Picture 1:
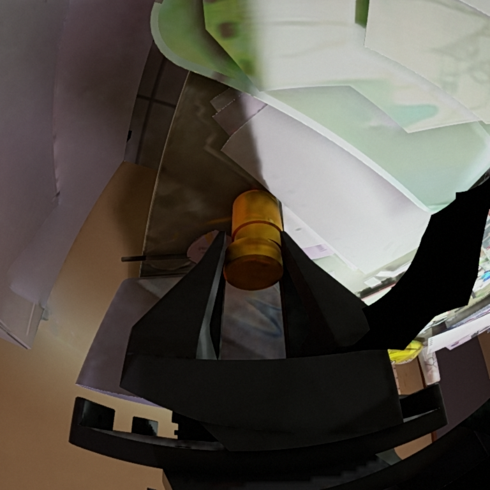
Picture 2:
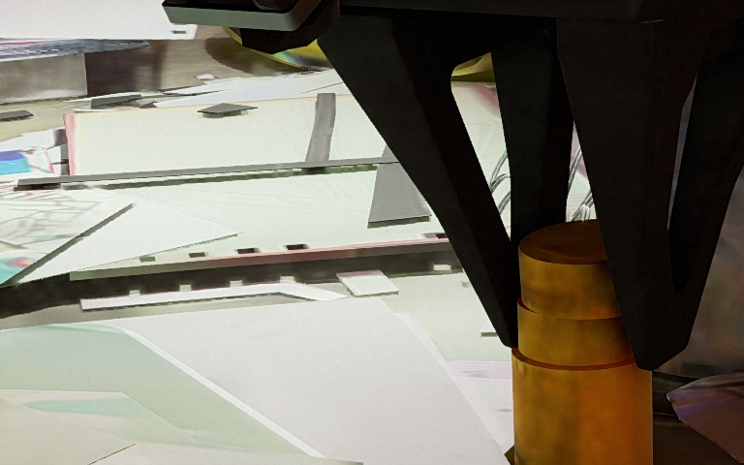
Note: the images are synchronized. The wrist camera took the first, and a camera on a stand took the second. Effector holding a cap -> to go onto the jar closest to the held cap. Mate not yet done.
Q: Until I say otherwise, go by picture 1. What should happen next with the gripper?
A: Tilt the cap's tail end 3.7 degrees away from the camera, pivoting on its leading end. Shift the cap 3 mm right. Then push it straight on.
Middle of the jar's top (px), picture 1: [258, 254]
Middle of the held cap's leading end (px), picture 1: [252, 257]
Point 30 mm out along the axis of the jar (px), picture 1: [261, 308]
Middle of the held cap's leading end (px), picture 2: [594, 294]
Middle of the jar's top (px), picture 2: [580, 298]
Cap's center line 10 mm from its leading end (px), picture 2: [591, 245]
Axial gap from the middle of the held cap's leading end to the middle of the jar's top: 1 mm
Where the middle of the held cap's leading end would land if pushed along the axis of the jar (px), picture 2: [594, 300]
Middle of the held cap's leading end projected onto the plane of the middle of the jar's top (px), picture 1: [252, 255]
